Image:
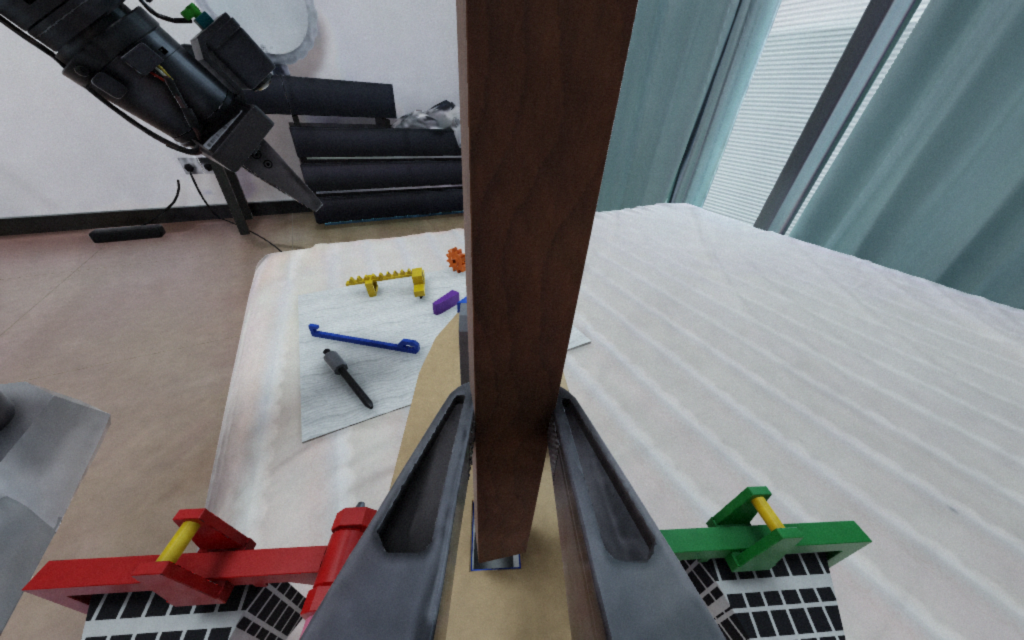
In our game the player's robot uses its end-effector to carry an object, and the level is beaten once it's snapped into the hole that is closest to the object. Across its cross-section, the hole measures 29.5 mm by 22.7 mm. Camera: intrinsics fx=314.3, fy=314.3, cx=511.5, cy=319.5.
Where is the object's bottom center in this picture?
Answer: [498, 532]
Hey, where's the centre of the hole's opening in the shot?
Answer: [495, 531]
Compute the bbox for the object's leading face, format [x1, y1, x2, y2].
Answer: [473, 504, 525, 564]
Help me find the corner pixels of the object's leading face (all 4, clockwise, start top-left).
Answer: [473, 512], [515, 504], [525, 553], [479, 564]
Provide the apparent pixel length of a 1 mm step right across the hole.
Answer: 2.0
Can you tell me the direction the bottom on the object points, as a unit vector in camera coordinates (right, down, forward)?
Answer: [-0.05, 0.82, 0.58]
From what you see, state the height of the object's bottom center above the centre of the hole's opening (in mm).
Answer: 8.4
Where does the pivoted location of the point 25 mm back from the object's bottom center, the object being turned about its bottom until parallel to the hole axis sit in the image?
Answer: [500, 507]
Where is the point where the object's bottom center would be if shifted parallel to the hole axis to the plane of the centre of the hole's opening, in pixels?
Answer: [497, 539]
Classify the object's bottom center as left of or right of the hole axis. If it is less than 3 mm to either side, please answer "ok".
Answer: ok
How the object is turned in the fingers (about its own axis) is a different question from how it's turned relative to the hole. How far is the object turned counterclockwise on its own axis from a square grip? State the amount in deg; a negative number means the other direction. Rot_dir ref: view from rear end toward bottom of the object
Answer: +12
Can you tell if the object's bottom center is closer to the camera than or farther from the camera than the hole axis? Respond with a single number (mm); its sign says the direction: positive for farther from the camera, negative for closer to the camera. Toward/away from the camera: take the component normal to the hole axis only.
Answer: -3.4
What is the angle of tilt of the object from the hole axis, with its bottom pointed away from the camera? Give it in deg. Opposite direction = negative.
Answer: 0
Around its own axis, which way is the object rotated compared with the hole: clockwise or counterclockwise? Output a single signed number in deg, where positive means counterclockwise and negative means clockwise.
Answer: +8
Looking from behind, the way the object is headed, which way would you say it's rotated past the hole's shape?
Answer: Counterclockwise.
